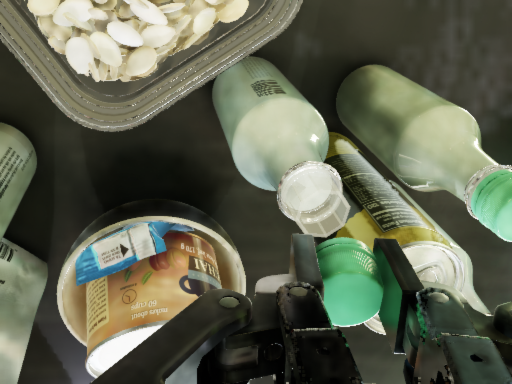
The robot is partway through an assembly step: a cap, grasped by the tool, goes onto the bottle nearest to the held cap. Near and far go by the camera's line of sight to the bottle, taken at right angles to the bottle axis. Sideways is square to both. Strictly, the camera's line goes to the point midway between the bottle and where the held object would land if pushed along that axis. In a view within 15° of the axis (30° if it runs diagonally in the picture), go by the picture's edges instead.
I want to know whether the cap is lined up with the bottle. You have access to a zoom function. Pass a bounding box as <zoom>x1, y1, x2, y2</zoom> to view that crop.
<zoom>230, 160, 430, 360</zoom>
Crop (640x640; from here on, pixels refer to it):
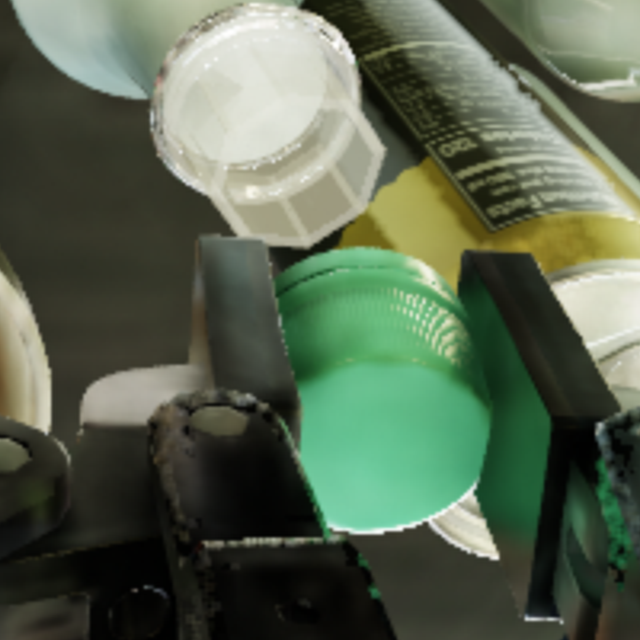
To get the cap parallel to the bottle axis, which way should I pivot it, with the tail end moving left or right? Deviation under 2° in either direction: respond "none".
right
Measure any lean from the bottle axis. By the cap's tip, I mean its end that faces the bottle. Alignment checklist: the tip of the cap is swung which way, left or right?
right
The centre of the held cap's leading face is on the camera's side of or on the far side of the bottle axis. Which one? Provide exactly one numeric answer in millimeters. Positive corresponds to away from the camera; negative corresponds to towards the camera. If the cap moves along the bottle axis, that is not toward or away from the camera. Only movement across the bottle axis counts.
14.9
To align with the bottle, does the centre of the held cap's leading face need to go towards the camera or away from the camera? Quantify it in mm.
towards, 14.9 mm
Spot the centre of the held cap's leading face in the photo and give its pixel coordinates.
(353, 337)
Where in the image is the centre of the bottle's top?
(297, 172)
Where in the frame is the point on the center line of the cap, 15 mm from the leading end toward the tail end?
(371, 428)
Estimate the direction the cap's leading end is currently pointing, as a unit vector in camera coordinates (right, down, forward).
[0.02, -0.50, 0.86]
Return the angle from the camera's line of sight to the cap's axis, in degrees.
40°
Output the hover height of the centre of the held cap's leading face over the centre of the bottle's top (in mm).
11.8 mm
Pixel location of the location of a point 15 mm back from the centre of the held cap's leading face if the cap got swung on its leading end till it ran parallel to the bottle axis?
(401, 422)
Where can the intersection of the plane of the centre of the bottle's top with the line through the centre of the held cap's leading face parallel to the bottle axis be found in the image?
(319, 278)
